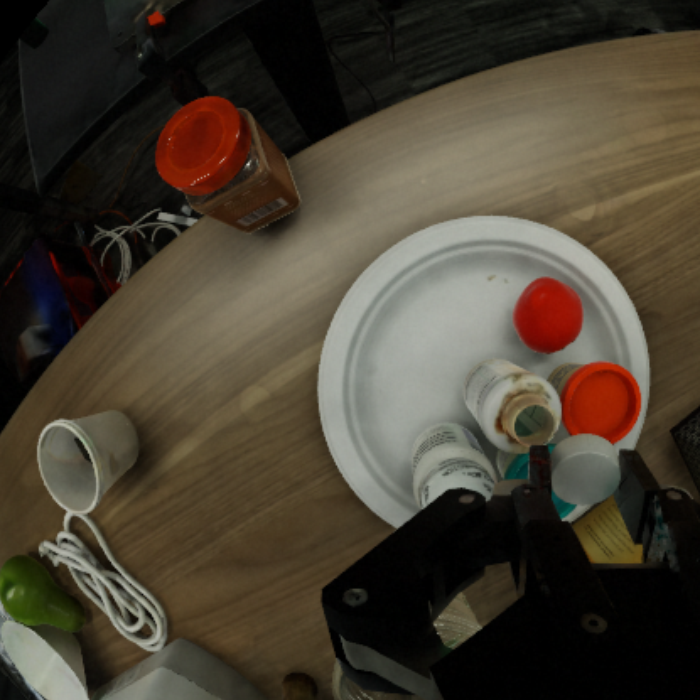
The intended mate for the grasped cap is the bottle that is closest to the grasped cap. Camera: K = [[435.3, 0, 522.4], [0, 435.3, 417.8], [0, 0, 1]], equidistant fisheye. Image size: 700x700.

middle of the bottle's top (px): (534, 425)
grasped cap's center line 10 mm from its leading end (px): (585, 478)
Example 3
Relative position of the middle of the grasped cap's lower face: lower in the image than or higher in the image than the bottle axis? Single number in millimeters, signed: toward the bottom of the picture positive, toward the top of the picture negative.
5.4
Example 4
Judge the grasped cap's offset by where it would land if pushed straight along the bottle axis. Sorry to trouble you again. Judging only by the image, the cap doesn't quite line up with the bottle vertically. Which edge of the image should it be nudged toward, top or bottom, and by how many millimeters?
Top, 5.4 mm
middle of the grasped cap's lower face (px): (583, 461)
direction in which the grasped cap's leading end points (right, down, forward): [0.02, -0.54, 0.84]
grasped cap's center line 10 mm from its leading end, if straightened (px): (593, 470)
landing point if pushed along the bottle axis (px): (553, 435)
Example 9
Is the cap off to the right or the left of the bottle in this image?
The right
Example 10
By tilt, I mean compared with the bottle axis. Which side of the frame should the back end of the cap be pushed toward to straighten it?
Right
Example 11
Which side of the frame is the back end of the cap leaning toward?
Left
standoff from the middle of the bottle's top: 37.1 mm
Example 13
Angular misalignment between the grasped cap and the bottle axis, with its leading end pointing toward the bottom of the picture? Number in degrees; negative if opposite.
-18
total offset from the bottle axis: 10.5 mm
